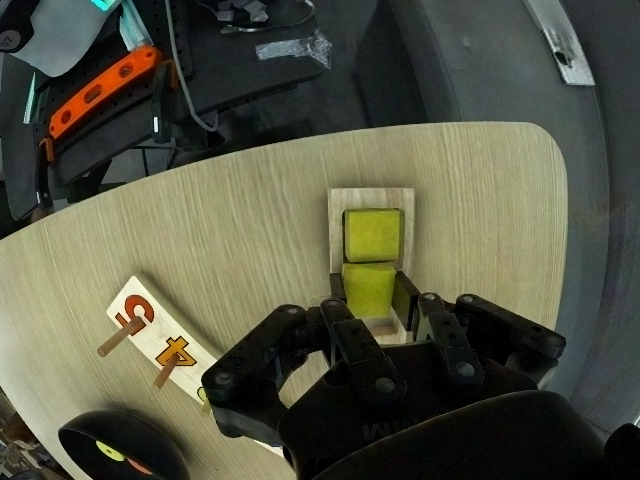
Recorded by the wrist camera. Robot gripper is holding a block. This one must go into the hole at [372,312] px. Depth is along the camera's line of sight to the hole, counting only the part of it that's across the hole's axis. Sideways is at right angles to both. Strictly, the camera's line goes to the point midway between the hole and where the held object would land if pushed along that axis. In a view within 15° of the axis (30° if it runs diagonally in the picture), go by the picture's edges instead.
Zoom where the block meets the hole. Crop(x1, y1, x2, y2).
crop(240, 180, 460, 400)
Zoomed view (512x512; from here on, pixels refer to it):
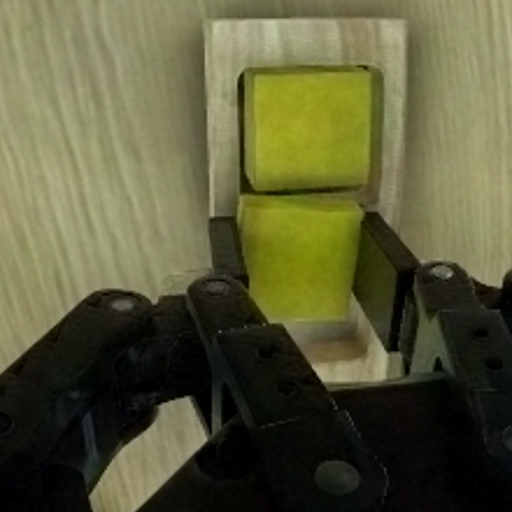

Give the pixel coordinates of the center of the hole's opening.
(308, 309)

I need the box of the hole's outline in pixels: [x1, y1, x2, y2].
[241, 242, 377, 370]

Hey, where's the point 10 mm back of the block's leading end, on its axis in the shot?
(297, 265)

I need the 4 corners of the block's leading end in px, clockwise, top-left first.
(239, 192), (354, 198), (337, 304), (227, 301)

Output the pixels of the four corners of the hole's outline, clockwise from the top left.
(241, 252), (377, 242), (367, 358), (241, 370)

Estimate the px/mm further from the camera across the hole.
2.9

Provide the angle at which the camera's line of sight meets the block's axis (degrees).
25

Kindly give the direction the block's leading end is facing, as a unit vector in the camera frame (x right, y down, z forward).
[-0.03, -0.21, 0.98]

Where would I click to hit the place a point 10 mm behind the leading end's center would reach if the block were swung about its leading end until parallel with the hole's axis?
(298, 266)

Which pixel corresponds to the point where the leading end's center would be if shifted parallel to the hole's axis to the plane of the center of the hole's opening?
(287, 245)

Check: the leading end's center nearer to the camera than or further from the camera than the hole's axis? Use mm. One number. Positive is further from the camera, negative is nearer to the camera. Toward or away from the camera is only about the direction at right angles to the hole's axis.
-21.5

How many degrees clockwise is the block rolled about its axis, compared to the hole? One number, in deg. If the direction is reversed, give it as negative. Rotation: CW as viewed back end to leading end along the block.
6

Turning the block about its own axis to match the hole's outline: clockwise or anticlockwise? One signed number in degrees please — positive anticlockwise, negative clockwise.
6

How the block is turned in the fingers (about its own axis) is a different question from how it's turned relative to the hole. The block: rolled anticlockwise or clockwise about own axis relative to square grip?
clockwise
